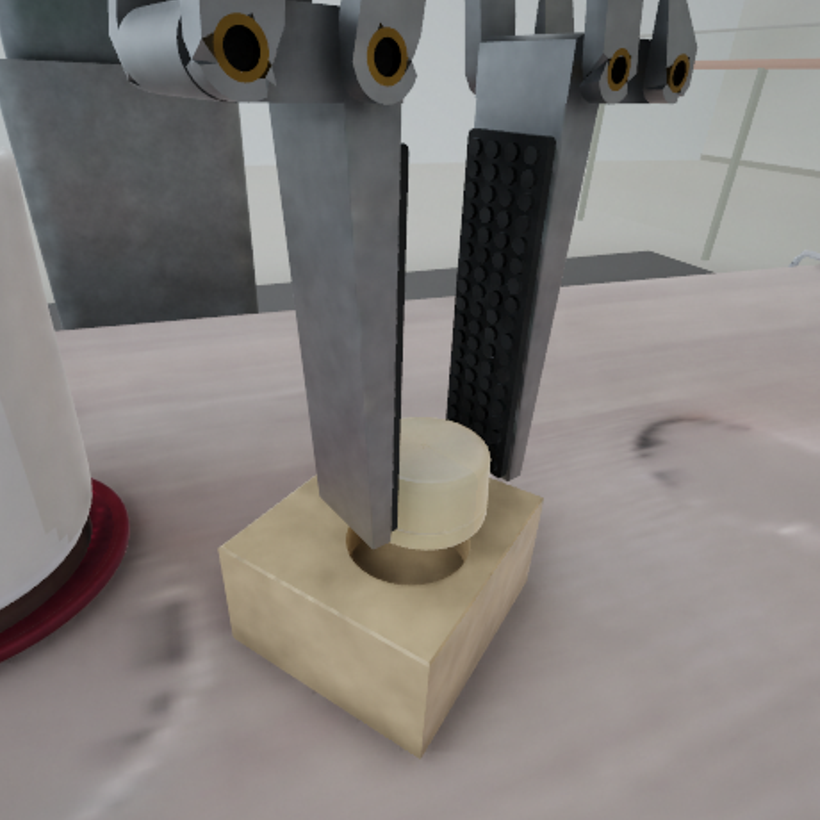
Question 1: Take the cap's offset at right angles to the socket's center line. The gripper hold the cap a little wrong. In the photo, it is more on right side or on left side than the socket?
Right side
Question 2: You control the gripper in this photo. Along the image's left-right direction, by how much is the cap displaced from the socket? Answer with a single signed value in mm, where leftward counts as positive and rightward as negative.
-2.9 mm
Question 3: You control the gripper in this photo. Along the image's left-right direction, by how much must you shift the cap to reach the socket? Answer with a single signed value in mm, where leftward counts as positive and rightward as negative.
+2.9 mm
